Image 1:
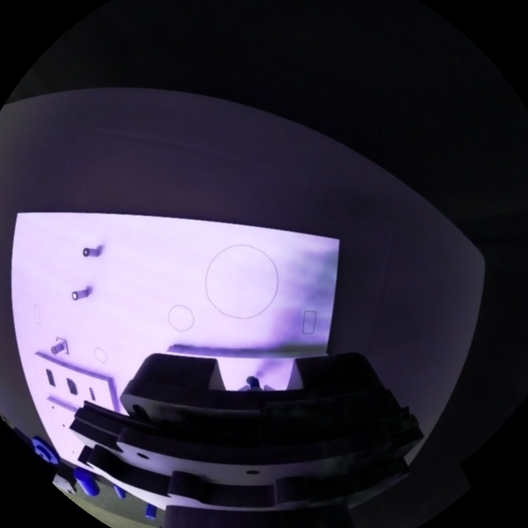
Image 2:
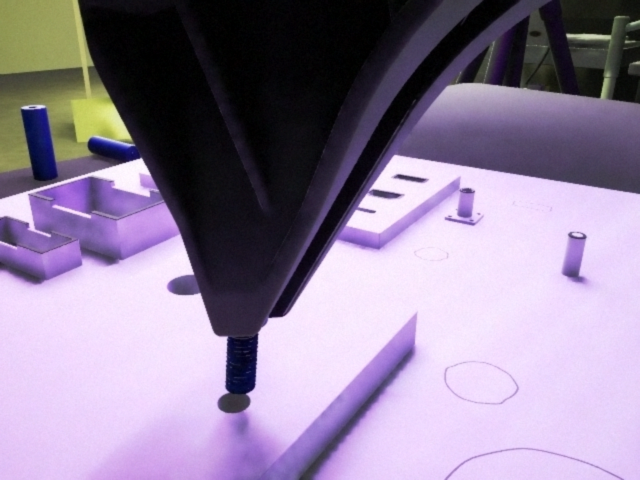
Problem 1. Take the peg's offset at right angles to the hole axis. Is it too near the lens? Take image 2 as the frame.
Yes

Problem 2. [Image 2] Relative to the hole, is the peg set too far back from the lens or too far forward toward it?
Too far forward toward the lens, 2.9 mm.

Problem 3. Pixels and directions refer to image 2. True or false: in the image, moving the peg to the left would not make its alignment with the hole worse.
True

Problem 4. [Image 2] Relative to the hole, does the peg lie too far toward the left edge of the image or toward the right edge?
It lies too far toward the right edge.

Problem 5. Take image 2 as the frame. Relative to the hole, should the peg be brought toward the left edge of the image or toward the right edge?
It should be brought toward the left edge.

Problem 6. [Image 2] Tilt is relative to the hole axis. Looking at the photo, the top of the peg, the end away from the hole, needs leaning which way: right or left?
left

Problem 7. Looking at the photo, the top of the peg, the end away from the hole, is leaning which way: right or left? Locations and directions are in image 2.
right
